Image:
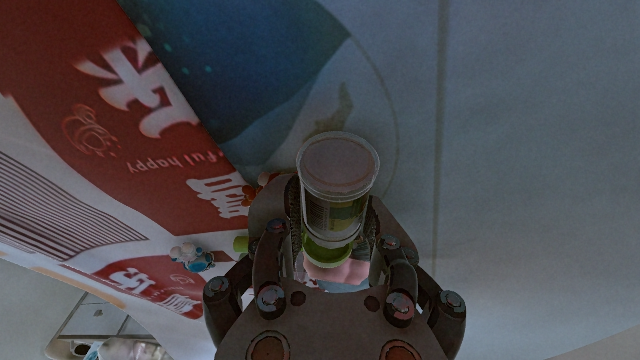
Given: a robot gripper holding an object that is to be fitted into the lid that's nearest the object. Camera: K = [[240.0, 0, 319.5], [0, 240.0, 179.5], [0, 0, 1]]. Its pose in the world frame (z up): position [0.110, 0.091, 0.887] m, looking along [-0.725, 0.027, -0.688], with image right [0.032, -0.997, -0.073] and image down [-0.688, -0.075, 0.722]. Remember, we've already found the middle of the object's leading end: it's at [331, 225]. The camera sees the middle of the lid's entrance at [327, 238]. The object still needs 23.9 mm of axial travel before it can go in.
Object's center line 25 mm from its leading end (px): [332, 207]
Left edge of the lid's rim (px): [304, 236]
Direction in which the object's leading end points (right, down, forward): [-0.01, 0.61, 0.79]
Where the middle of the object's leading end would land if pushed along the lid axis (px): [329, 241]
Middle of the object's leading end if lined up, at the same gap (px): [329, 222]
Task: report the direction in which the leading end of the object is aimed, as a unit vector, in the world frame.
[-0.99, -0.02, -0.10]
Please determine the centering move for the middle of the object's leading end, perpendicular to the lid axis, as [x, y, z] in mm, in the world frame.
[0.0, 1.8, -2.4]
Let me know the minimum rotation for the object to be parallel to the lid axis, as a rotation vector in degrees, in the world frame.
[0, 6, 0]
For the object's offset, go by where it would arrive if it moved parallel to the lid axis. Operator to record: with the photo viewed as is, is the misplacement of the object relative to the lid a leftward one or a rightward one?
Rightward
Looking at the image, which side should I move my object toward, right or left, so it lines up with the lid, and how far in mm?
Left, 2 mm
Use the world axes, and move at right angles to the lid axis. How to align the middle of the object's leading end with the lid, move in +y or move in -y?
+y
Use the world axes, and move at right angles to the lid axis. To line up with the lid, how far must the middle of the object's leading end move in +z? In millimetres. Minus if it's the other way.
-2
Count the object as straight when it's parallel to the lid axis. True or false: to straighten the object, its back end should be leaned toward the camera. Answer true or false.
false
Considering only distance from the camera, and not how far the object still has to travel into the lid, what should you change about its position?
Move it farther from the camera
